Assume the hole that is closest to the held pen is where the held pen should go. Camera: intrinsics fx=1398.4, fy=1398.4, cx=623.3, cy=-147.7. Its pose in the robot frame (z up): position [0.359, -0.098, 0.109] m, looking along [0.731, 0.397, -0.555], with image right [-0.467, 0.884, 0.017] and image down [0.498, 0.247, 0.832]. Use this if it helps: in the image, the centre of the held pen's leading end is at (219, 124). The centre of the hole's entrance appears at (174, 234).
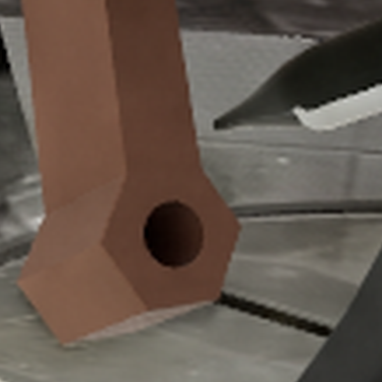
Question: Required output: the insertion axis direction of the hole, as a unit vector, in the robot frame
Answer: [0.95, -0.31, 0.00]
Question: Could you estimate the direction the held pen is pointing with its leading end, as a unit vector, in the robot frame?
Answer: [0.93, -0.35, -0.06]
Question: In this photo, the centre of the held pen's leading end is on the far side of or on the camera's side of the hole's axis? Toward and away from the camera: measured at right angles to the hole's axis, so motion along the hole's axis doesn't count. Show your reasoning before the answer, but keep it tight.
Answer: Leading end at (219, 124), hole at (174, 234)
Gap along the axis ≈ 19.5 mm
Pushed straight in, it lands at (129, 170)
Its miss has a component of 15.4 px towards the camera
Scale that way ≈ 7.49 px/mm
Offset = 15.4 / 7.49 = 2.1 mm
So: camera's side
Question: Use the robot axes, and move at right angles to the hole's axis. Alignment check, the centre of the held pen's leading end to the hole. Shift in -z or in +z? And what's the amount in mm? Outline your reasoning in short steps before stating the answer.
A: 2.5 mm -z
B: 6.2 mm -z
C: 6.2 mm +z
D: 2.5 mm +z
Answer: Move down in the image ≈ 9.3 mm, along [0.19, 0.57, 0.80]
Move away from the camera ≈ 2.1 mm, along [0.25, 0.76, -0.60]
z: 9.3 × 0.8 + 2.1 × -0.6 = 6.2 mm
So: C
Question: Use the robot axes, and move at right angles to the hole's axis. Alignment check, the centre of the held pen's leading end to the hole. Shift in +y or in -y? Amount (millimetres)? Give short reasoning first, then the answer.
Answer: Move down in the image ≈ 9.3 mm, along [0.19, 0.57, 0.80]
Move away from the camera ≈ 2.1 mm, along [0.25, 0.76, -0.60]
y: 9.3 × 0.57 + 2.1 × 0.76 = 6.9 mm
So: +y, 6.9 mm
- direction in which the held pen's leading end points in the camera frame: [-0.75, 0.33, 0.57]
